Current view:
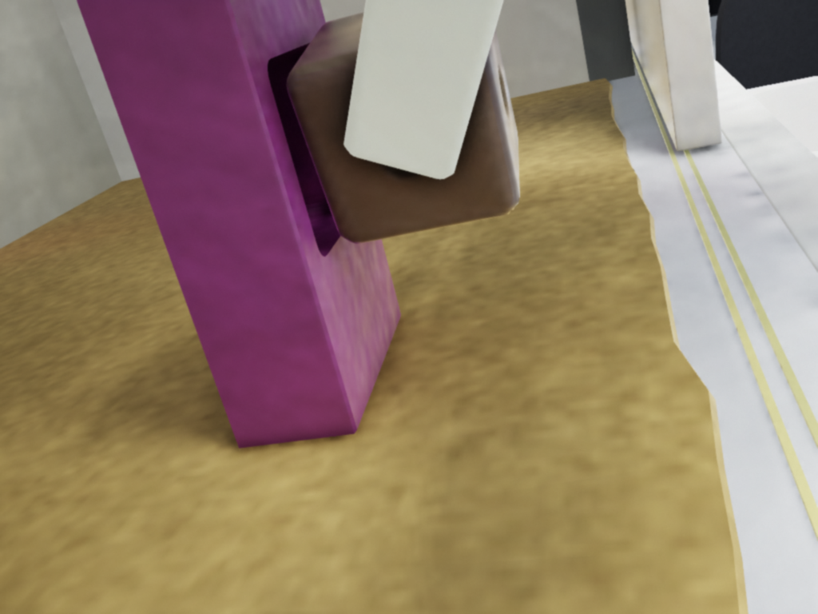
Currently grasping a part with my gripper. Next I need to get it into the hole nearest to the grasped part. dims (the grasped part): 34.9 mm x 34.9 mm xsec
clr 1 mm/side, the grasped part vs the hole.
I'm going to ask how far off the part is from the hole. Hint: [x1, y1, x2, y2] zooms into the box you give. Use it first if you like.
[220, 0, 590, 370]
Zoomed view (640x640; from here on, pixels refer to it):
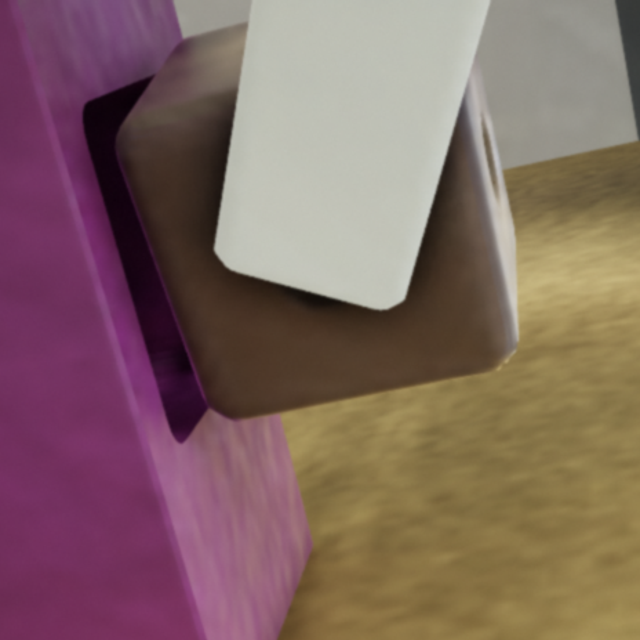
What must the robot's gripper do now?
Roll the part 11 deg clockwise, as seen from its back end. Move the part 1.7 mm down in the image and 1.0 mm away from the camera. Then guide it straight in.
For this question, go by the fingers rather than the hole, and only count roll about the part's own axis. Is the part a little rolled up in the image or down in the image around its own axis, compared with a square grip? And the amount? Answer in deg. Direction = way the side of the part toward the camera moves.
Down, 4 deg
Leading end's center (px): (187, 230)
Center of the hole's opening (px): (173, 248)
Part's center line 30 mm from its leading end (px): (446, 170)
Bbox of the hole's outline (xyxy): [76, 68, 245, 453]
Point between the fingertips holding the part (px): (335, 219)
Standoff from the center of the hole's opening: 2.5 mm
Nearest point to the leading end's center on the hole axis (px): (193, 244)
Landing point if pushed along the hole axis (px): (167, 234)
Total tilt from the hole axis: 1 deg
